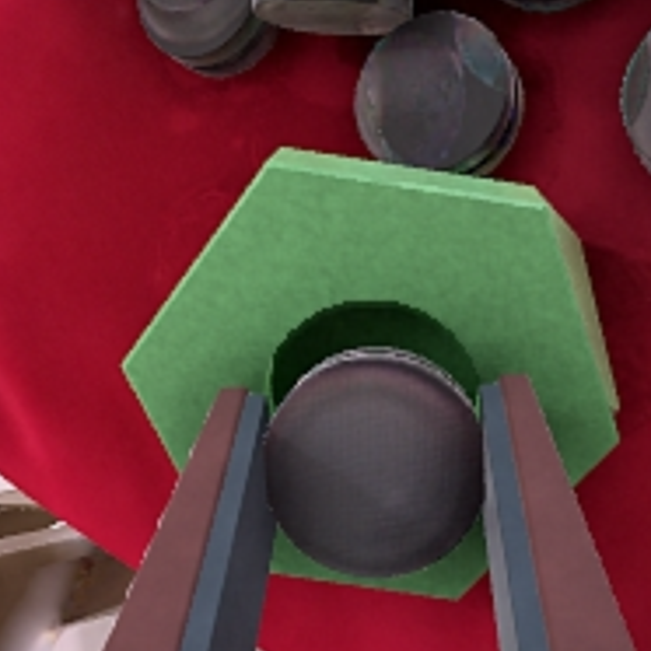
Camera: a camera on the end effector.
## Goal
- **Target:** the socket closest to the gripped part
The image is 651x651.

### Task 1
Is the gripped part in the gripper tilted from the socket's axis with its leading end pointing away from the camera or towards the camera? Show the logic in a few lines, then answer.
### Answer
If it were straight, the gripped part would be seen about 26° from end-on
It's seen about 13° from end-on
Its back end leans 26 - 13 = 13° towards the camera, so its leading end points away from the camera
So: Away

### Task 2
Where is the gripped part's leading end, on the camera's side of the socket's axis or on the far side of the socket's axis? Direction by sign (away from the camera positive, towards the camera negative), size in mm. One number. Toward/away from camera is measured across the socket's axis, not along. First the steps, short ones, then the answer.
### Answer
Leading end at [377, 451], socket at [371, 404]
Gap along the axis ≈ 6.8 mm
Pushed straight in, it lands at [379, 432]
Its miss has a component of 27.2 px away from the camera
Scale that way ≈ 5.57 px/mm
Offset = 27.2 / 5.57 = 4.9 mm
So: 4.9

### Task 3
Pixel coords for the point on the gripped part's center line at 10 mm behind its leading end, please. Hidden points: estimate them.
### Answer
[375, 466]

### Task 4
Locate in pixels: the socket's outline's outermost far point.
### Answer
[362, 499]

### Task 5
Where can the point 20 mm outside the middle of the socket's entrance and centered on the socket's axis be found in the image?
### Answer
[365, 460]

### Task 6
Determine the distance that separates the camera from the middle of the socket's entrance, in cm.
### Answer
14.7 cm

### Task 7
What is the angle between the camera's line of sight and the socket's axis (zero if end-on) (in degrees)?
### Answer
23 degrees

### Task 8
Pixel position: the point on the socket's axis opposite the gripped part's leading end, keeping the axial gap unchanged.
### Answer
[369, 422]
